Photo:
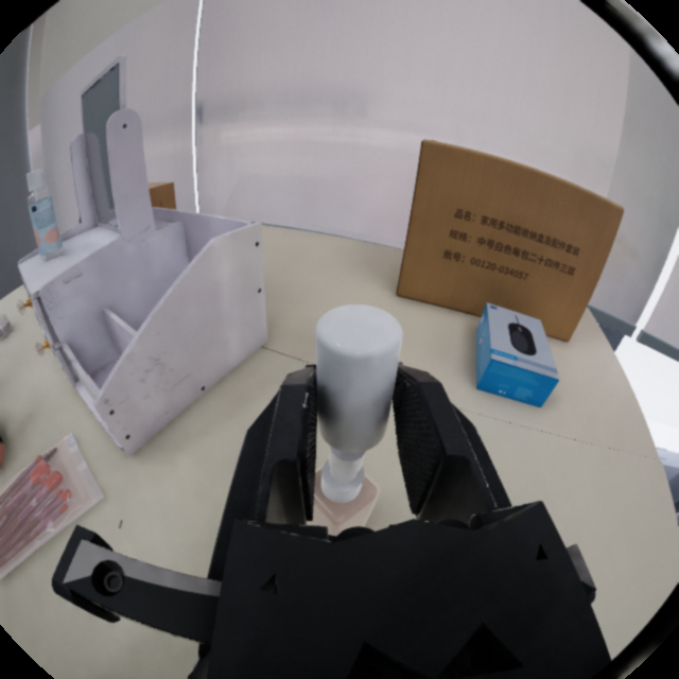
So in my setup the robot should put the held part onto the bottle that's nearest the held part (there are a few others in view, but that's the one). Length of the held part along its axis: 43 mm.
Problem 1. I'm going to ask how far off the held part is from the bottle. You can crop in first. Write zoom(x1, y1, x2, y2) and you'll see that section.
zoom(270, 320, 470, 520)
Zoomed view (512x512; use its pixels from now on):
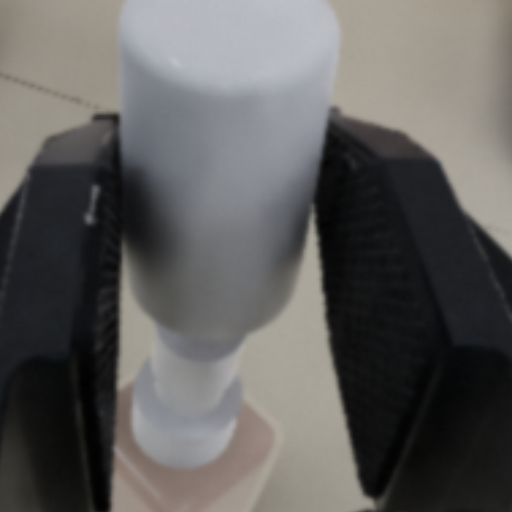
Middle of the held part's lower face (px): (211, 268)
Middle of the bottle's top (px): (201, 319)
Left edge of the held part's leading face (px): (126, 255)
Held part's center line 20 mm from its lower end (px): (219, 166)
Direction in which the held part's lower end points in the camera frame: [-0.02, 0.80, 0.59]
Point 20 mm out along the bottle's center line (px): (216, 240)
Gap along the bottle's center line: 16.4 mm
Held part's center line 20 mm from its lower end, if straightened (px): (229, 168)
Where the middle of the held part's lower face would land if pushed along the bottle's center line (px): (200, 331)
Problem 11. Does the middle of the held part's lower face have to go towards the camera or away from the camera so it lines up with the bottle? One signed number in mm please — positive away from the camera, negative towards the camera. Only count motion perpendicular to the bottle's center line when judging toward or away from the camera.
2.1
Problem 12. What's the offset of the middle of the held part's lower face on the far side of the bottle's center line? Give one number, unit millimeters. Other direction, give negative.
-2.1
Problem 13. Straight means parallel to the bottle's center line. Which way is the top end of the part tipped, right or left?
It's tipped left.
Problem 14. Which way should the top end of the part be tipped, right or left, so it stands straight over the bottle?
It should be tipped right.
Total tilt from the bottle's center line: 4 degrees
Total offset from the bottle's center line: 2.1 mm
